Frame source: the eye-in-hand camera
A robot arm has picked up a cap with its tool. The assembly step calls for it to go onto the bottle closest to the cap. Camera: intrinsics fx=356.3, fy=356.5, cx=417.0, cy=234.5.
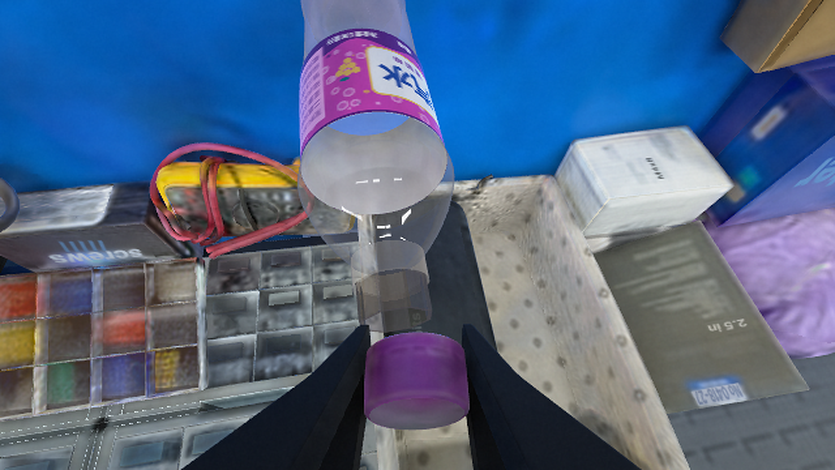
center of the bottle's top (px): (396, 320)
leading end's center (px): (415, 356)
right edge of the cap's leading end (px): (464, 353)
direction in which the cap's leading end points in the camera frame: [-0.03, -0.72, 0.69]
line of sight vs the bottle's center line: 72°
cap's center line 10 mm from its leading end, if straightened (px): (420, 391)
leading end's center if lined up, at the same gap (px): (401, 358)
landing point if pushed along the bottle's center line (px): (409, 318)
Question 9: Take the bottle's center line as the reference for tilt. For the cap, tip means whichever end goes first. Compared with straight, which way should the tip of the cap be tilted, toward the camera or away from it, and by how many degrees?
Toward the camera, 13°
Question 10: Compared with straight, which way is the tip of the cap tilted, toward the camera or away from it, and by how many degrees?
Away from the camera, 13°
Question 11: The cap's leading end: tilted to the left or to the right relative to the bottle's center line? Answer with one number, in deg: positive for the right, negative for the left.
7
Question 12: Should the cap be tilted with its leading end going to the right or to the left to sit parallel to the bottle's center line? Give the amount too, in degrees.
7° left
